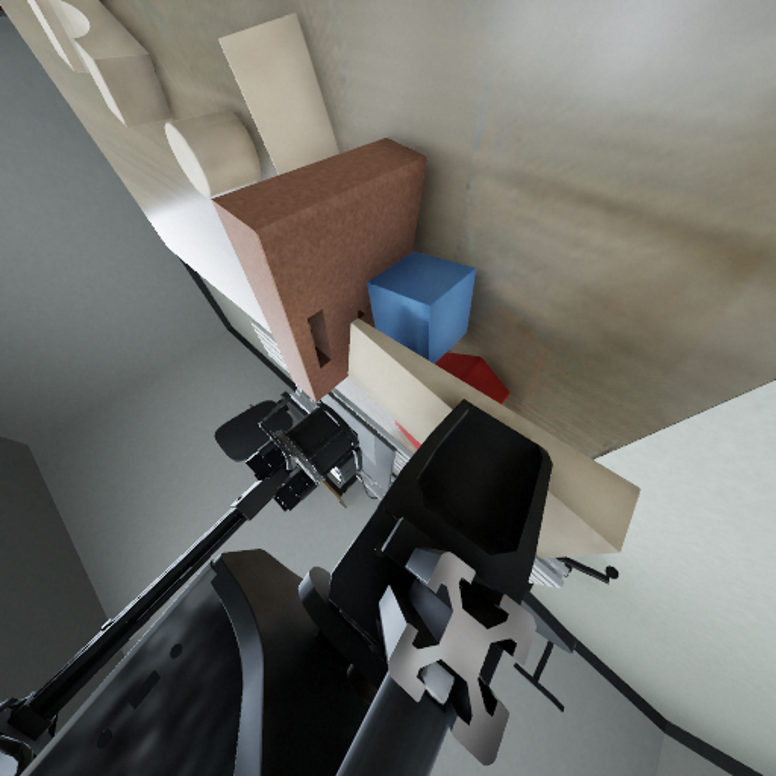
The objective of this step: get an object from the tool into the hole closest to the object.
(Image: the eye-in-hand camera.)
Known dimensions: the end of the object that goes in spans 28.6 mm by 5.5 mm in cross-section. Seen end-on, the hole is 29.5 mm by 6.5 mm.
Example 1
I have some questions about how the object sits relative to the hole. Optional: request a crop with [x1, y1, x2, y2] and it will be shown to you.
[270, 250, 620, 600]
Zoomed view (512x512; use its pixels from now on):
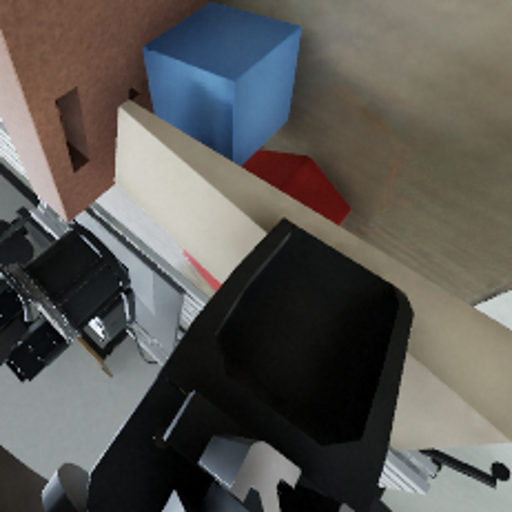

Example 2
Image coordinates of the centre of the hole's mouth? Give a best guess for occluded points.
(75, 134)

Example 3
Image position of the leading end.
(120, 144)

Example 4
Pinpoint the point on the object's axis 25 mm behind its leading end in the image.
(195, 202)

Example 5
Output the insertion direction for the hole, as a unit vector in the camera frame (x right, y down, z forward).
[-0.74, -0.61, 0.28]

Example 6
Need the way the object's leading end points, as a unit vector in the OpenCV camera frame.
[-0.76, -0.60, 0.27]

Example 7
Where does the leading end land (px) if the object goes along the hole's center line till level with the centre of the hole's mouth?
(90, 120)

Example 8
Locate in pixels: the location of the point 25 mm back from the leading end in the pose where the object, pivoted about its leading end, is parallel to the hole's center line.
(194, 203)

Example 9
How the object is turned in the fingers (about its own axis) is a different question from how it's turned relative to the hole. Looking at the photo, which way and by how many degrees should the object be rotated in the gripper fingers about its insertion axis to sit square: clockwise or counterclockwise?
counterclockwise, 8°

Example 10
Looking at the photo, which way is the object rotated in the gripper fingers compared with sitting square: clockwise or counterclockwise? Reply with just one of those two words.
clockwise

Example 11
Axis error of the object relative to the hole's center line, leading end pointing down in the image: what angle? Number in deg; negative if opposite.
1

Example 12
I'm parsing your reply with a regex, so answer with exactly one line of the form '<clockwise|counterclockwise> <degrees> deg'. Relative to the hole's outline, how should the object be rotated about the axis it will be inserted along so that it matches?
counterclockwise 7 deg
